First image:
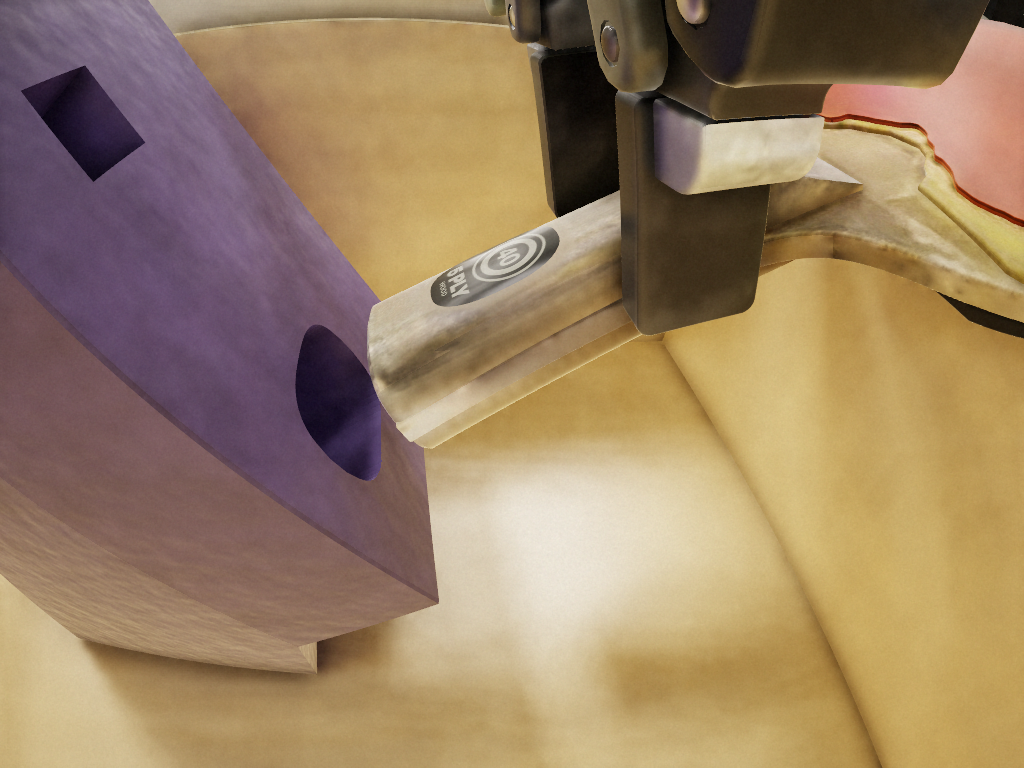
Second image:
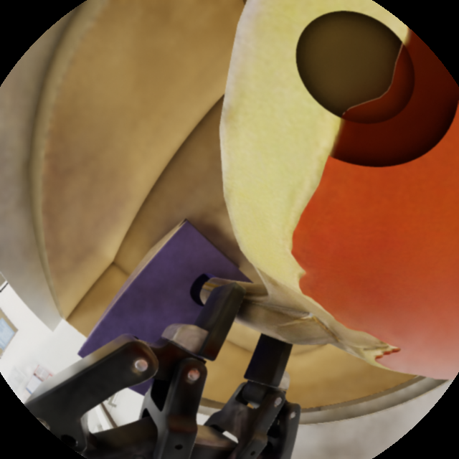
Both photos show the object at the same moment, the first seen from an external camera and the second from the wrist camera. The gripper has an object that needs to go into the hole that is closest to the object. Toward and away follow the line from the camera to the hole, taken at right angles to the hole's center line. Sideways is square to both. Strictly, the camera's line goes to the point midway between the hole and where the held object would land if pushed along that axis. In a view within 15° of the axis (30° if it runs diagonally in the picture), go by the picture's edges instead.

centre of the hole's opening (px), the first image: (342, 398)
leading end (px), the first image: (396, 377)
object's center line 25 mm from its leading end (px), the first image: (504, 323)
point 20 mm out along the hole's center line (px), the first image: (419, 357)
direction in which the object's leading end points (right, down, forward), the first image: [-0.89, 0.42, 0.16]
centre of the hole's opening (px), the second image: (210, 293)
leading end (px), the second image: (218, 296)
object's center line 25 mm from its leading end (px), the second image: (233, 301)
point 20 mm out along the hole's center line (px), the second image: (220, 297)
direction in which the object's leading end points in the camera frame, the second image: [-0.46, 0.18, 0.87]
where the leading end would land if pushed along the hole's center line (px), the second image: (212, 294)
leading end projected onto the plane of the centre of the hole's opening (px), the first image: (344, 405)

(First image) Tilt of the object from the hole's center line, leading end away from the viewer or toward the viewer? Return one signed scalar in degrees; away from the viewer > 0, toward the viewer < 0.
-1

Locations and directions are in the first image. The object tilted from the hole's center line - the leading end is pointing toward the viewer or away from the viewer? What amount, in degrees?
1 degree toward

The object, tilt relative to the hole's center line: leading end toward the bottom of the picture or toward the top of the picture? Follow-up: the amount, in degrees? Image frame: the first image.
1 degree up
